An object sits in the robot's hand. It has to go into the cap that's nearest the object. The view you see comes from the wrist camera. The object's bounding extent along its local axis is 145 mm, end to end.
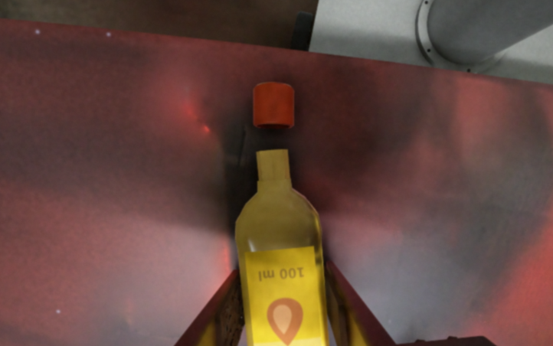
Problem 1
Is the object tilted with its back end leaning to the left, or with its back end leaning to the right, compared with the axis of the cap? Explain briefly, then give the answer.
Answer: Leading end at [271, 150]
50 mm back along its center line: [280, 247]
If it were straight, that would be at [271, 247]
The difference has a component of 8.9 px to the right
At about 1.93 px/mm, that's 8.9 / 1.93 = 4.6 mm
Its back end leans asin(4.6 / 50) = 5° that way, so its leading end points to the left
=> Right
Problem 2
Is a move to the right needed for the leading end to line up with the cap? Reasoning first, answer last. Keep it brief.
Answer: Leading end at [271, 150], cap at [273, 126]
Gap along the axis ≈ 12.3 mm
Pushed straight in, it lands at [272, 125]
Its miss has a component of 1.8 px to the left
Scale that way ≈ 1.99 px/mm
Offset = 1.8 / 1.99 = 0.9 mm
=> Yes
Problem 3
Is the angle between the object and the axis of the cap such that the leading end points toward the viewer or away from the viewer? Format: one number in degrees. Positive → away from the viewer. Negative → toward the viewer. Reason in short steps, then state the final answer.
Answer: Leading end at [271, 150]
50 mm back along its center line: [280, 247]
If it were straight, that would be at [271, 247]
The difference has a component of 0.4 px toward the viewer
At about 0.66 px/mm, that's 0.4 / 0.66 = 0.6 mm
Its back end leans asin(0.6 / 50) = 1° that way, so its leading end points away from the viewer
=> 1
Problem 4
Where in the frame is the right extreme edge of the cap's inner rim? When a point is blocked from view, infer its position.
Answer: [290, 126]
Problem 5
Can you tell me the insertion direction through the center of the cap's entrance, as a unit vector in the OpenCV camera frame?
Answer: [0.01, -1.00, -0.07]
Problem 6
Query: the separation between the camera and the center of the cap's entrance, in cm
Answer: 12.8 cm
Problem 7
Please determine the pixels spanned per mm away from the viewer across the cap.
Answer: 0.3
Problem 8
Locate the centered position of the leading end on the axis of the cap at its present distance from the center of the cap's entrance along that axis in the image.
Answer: [273, 150]
